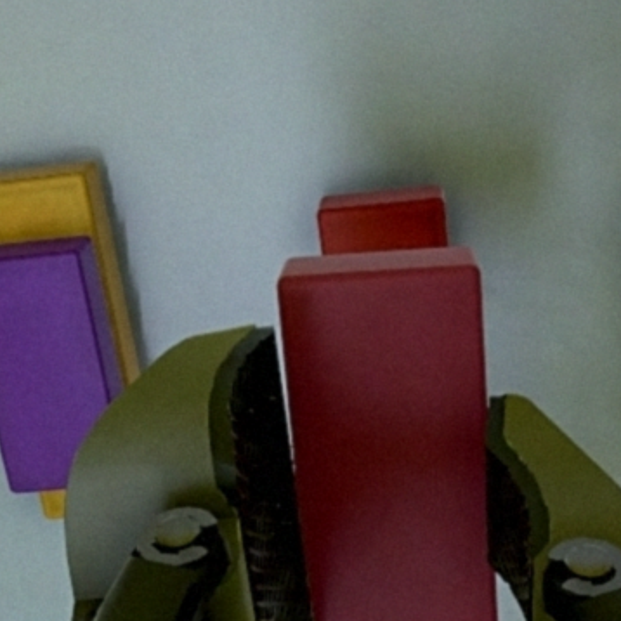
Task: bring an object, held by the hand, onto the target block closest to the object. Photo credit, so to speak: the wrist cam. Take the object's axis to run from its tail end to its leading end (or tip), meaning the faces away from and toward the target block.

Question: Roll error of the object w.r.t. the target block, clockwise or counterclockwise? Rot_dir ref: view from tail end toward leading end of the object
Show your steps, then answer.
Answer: Across its leading end, its midline runs from (300, 436) to (484, 426)
Matched to the target block, that would run from (300, 439) to (483, 423)
So it's rolled about 2° clockwise
Answer: clockwise
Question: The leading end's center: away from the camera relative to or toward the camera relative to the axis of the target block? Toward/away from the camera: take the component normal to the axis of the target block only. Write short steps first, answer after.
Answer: Leading end at (391, 431), target block at (392, 326)
Gap along the axis ≈ 83.7 mm
Pushed straight on, it lands at (394, 258)
Its miss has a component of 67.4 px toward the camera
Scale that way ≈ 4.03 px/mm
Offset = 67.4 / 4.03 = 16.7 mm
Answer: toward
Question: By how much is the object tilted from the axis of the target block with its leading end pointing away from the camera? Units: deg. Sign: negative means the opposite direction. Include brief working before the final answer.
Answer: If it were straight, the object would be seen about 28° from end-on
It's seen about 23° from end-on
Its tail end leans 28 - 23 = 5° toward the camera, so its leading end points away from the camera
Answer: 5
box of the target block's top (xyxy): [314, 197, 467, 444]
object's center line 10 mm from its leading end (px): (391, 457)
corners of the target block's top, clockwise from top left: (314, 210), (445, 197), (467, 435), (344, 444)
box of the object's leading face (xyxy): [283, 243, 492, 601]
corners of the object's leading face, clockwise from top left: (283, 256), (474, 243), (492, 594), (315, 601)
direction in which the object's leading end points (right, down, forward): [0.06, -0.26, 0.96]
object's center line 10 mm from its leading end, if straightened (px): (390, 462)
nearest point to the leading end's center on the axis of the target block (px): (389, 521)
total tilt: 5°
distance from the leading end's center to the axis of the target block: 16.7 mm
